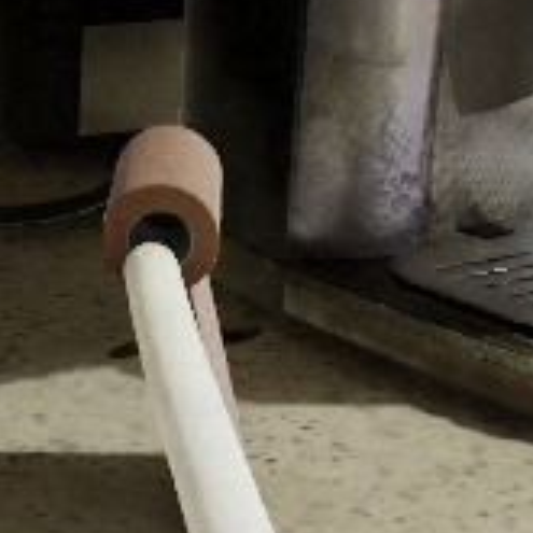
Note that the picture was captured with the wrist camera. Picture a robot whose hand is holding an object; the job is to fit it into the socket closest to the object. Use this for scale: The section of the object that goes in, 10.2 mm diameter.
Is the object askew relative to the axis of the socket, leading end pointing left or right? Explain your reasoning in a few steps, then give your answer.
Leading end at (150, 266)
50 mm back along its center line: (168, 368)
If it were straight, that would be at (134, 376)
The difference has a component of 32.3 px right
At about 6.46 px/mm, that's 32.3 / 6.46 = 5.0 mm
Its tail end leans asin(5.0 / 50) = 6° that way, so its leading end points left
=> left
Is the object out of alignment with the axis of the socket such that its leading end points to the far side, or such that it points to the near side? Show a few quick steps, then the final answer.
Leading end at (150, 266)
50 mm back along its center line: (168, 368)
If it were straight, that would be at (134, 376)
The difference has a component of 11.5 px to the near side
At about 5.9 px/mm, that's 11.5 / 5.9 = 1.9 mm
Its tail end leans asin(1.9 / 50) = 2° that way, so its leading end points to the far side
=> far side
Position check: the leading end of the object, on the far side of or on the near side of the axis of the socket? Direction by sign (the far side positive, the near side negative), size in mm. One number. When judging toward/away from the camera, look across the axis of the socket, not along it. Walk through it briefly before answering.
Leading end at (150, 266), socket at (159, 241)
Gap along the axis ≈ 0.3 mm
Pushed straight in, it lands at (150, 265)
Its miss has a component of 25.7 px to the far side
Scale that way ≈ 5.15 px/mm
Offset = 25.7 / 5.15 = 5.0 mm
=> 5.0
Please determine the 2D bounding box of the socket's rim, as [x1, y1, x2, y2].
[128, 211, 190, 270]
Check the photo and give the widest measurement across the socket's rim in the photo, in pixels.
63 px
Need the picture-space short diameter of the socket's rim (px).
58 px
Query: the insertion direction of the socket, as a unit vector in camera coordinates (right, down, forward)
[0.08, -0.40, 0.91]
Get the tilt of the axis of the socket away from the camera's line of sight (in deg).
19 degrees
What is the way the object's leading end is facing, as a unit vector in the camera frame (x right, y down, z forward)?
[-0.03, -0.38, 0.92]
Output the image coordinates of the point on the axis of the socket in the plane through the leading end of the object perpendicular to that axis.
(159, 241)
